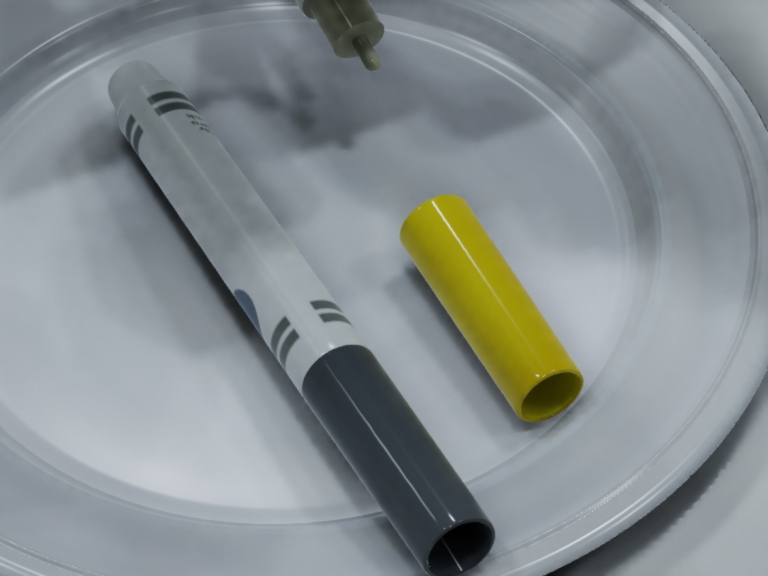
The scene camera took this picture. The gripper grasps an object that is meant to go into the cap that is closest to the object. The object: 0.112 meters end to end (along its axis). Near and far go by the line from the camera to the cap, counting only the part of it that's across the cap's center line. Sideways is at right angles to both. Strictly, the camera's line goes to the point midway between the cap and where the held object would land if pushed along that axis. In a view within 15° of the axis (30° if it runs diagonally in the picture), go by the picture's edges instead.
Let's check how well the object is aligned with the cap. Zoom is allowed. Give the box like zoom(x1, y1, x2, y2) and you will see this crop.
zoom(240, 0, 600, 360)
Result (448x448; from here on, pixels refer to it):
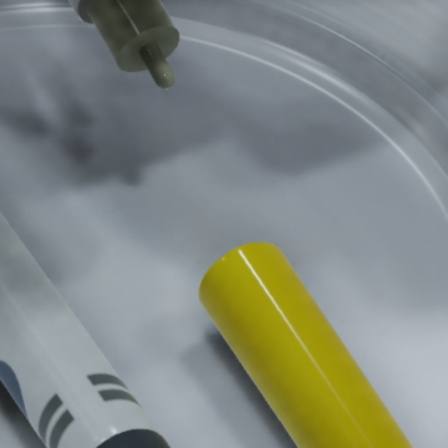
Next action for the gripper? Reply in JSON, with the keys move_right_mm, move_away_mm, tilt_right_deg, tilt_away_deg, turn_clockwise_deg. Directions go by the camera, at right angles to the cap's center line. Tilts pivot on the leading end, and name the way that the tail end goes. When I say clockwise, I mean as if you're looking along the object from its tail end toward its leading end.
{"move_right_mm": -7.4, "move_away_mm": 2.8, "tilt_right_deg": -4, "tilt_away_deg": 8, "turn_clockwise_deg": 0}
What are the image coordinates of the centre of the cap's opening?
[241, 277]
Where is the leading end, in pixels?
[169, 86]
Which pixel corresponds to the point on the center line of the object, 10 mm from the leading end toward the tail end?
[142, 38]
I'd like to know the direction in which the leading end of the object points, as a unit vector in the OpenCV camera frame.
[0.43, 0.79, -0.45]
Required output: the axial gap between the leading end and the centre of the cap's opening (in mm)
35.4 mm
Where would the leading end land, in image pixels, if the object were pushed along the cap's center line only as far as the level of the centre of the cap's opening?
[275, 240]
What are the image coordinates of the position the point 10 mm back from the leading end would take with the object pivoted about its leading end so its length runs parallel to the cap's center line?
[141, 45]
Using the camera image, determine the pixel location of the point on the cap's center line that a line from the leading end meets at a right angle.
[136, 123]
